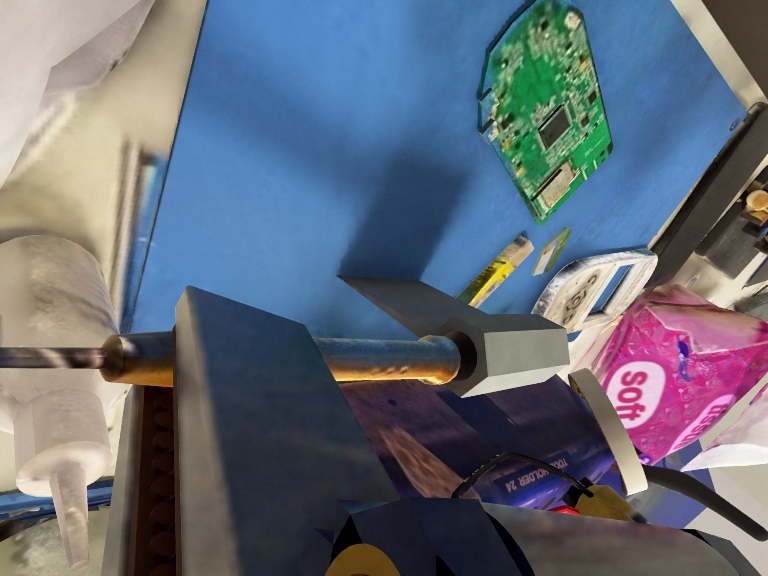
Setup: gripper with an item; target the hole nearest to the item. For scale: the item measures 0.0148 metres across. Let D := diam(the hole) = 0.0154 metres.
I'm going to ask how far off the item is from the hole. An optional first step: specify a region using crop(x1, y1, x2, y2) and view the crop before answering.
crop(300, 210, 550, 460)
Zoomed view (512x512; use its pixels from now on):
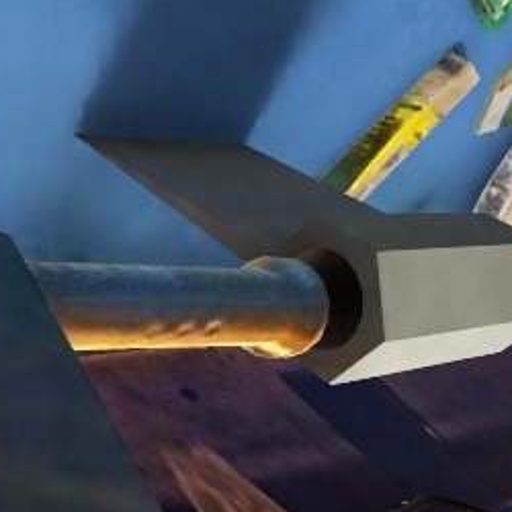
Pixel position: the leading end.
(288, 306)
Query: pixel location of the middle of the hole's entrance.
(321, 298)
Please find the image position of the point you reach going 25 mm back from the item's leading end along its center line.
(200, 306)
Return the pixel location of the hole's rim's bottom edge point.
(327, 351)
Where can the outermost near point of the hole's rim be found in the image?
(363, 294)
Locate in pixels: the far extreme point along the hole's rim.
(282, 303)
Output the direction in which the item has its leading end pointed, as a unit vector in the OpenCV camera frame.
[0.57, 0.13, 0.81]
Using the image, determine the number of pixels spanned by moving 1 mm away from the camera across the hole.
5.1
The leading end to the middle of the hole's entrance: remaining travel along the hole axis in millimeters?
2.3 mm
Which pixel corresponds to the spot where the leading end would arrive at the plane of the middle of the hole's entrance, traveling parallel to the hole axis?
(298, 305)
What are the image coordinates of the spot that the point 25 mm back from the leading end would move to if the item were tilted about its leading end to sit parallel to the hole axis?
(167, 319)
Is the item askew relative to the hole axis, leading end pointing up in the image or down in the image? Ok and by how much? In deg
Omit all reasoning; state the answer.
3.0° down
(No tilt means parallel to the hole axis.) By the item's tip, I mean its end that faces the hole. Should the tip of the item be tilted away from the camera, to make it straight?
No
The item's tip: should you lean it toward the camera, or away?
toward
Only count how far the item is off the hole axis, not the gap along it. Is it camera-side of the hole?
No.
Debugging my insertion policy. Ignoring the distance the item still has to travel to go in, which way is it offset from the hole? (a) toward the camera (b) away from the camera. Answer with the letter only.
b
